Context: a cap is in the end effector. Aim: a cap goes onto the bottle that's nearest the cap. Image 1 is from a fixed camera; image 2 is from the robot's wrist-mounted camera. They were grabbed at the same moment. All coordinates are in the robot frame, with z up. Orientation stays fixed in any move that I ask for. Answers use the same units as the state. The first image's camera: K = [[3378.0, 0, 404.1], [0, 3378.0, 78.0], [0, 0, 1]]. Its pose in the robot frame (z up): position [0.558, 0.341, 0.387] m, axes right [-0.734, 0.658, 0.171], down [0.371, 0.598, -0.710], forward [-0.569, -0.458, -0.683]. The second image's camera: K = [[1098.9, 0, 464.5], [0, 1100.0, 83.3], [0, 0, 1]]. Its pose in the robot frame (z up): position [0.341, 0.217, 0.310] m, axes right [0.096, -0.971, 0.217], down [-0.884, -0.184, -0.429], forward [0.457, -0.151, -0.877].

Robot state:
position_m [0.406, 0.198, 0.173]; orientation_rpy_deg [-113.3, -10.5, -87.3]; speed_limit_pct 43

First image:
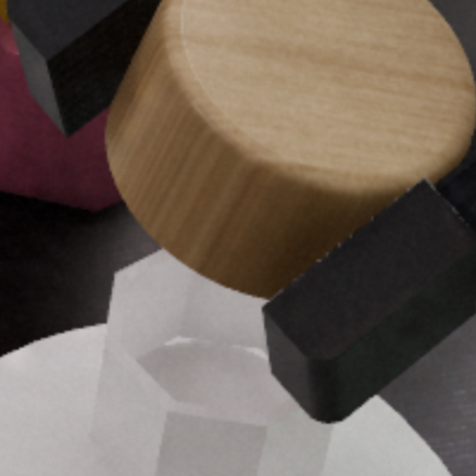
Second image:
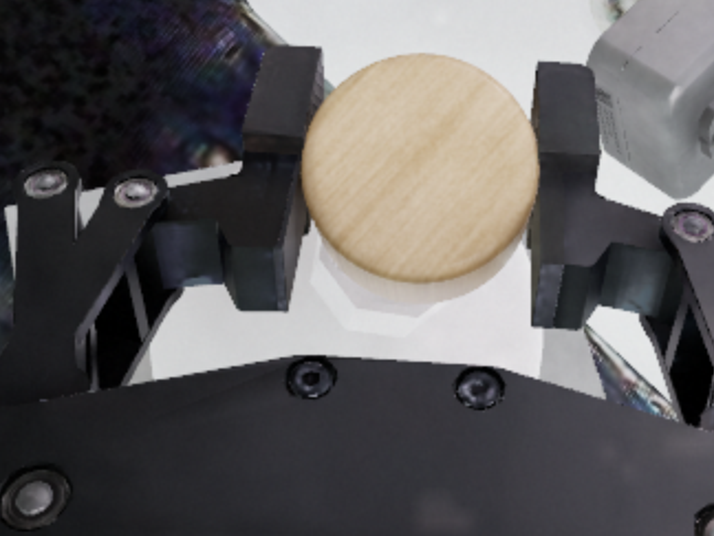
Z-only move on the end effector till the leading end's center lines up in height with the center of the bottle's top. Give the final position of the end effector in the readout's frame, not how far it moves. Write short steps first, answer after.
Now at [0.406, 0.198, 0.173]
Move by [0.000, 0.000, -0.021]
x: 0.406 + 0.000 = 0.406
y: 0.198 + 0.000 = 0.198
z: 0.173 - 0.021 = 0.152
=> [0.406, 0.198, 0.152]
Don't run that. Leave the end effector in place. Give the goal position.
[0.406, 0.198, 0.173]
